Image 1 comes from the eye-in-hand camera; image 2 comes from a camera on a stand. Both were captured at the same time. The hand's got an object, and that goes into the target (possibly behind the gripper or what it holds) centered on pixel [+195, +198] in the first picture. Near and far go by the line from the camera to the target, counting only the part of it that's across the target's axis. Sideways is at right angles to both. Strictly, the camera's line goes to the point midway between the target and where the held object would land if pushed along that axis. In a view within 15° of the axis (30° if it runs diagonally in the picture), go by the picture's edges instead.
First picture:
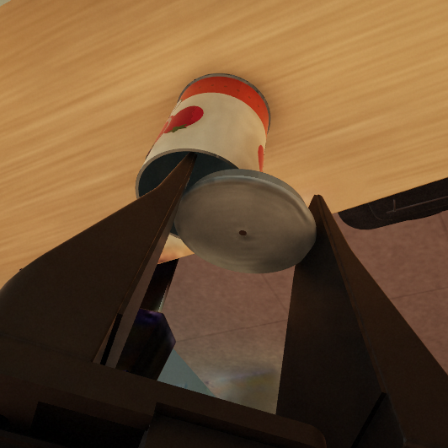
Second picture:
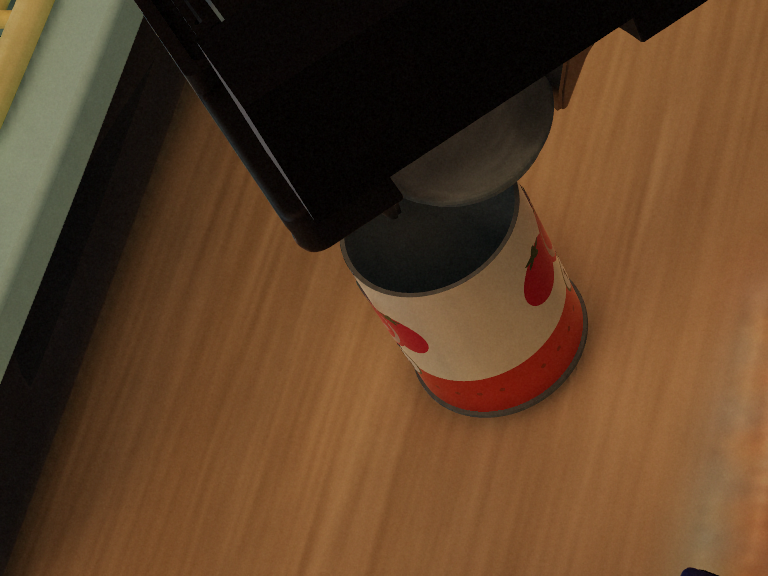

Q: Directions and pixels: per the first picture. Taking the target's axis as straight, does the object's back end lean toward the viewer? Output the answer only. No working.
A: no
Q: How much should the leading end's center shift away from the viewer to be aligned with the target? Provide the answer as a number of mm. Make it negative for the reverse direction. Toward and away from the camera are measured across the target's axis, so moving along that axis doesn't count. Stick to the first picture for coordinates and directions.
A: 7
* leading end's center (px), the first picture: (246, 213)
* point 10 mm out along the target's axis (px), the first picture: (188, 220)
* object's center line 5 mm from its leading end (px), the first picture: (244, 225)
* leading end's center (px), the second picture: (461, 130)
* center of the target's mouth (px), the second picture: (428, 216)
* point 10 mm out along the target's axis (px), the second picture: (414, 192)
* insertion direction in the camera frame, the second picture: [0.34, 0.52, 0.78]
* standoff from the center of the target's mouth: 8 mm
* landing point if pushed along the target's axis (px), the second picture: (472, 149)
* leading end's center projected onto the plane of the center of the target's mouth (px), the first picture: (249, 196)
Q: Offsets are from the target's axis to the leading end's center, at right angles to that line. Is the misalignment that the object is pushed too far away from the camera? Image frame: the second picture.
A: Yes
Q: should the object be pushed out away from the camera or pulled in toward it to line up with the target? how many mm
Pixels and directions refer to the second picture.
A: pulled in toward the camera, 11 mm
